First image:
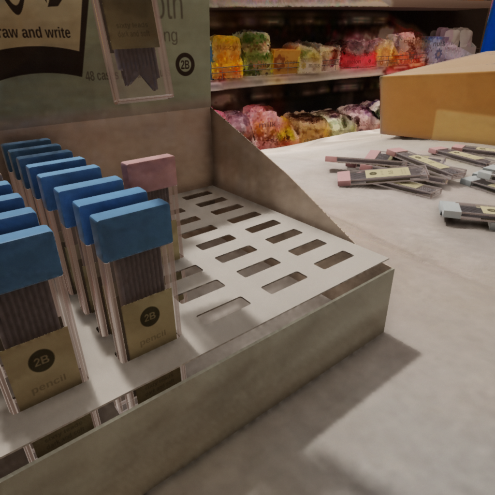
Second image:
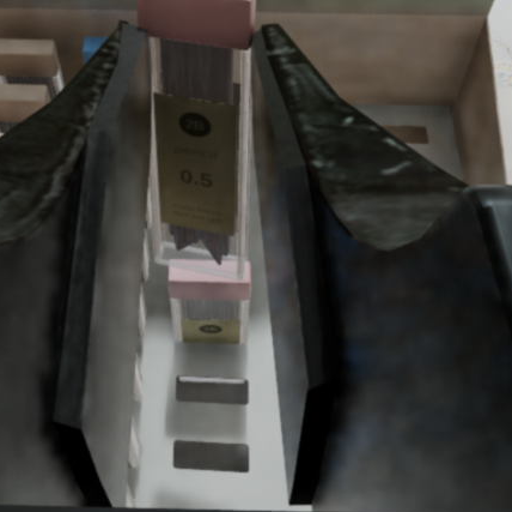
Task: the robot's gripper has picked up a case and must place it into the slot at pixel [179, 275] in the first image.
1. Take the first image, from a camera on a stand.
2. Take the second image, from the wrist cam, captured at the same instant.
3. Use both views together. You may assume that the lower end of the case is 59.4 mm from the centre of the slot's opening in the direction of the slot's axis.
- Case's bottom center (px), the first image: (144, 101)
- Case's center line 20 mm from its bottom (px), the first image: (130, 29)
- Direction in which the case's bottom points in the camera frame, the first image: [0.14, 0.95, 0.30]
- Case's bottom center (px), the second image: (200, 261)
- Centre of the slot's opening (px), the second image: (211, 390)
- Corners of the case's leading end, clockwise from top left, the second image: (160, 241), (247, 258), (243, 282), (153, 264)
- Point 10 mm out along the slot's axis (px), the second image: (211, 377)
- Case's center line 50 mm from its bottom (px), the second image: (197, 87)
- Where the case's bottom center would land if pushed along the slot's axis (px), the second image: (204, 356)
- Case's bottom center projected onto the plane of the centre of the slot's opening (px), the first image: (164, 268)
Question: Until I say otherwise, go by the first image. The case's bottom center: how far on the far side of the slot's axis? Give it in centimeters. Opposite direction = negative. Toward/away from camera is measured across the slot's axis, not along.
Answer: 0.60
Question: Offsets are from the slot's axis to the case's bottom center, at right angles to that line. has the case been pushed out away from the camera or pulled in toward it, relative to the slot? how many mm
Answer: pushed out away from the camera, 6.0 mm
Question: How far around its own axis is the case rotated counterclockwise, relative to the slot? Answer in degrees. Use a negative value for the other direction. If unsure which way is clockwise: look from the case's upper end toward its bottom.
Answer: -10.1
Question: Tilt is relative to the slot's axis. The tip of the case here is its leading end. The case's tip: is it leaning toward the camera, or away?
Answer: toward
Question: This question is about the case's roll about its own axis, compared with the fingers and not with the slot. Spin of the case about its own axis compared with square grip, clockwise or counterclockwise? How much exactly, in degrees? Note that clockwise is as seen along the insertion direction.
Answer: Clockwise, 12.2°
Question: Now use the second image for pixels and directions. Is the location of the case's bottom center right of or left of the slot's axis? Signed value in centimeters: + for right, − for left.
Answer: -0.15
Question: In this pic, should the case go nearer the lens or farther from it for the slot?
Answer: Nearer
